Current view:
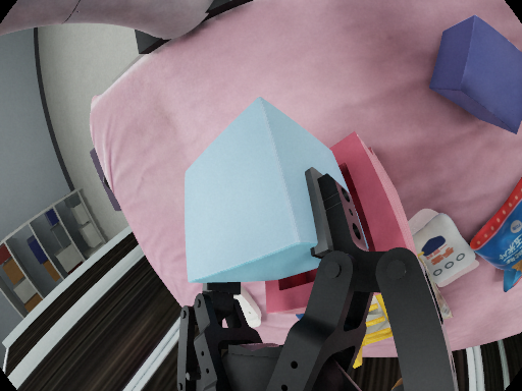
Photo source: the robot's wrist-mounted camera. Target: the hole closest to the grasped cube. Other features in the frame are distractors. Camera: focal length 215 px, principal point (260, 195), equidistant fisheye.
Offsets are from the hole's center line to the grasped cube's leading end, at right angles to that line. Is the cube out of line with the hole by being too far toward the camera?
No
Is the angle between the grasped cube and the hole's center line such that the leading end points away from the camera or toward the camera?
away
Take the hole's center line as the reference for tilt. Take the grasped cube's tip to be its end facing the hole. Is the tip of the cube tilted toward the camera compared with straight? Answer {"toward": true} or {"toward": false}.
{"toward": false}
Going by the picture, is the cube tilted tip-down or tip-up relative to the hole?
tip-up
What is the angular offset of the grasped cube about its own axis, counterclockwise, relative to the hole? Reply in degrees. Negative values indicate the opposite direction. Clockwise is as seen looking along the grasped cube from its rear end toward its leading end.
-1
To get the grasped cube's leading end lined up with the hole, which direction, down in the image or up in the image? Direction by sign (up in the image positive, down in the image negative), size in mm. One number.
-3
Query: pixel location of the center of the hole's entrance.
(314, 227)
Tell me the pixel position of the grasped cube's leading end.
(305, 218)
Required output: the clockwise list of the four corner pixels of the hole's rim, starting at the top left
(272, 207), (345, 161), (377, 258), (279, 291)
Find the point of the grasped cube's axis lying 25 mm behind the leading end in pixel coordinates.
(282, 211)
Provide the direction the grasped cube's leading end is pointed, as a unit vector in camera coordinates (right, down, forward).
[0.70, 0.23, 0.67]
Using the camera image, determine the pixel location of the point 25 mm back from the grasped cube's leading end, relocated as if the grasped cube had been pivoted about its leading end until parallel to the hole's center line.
(280, 204)
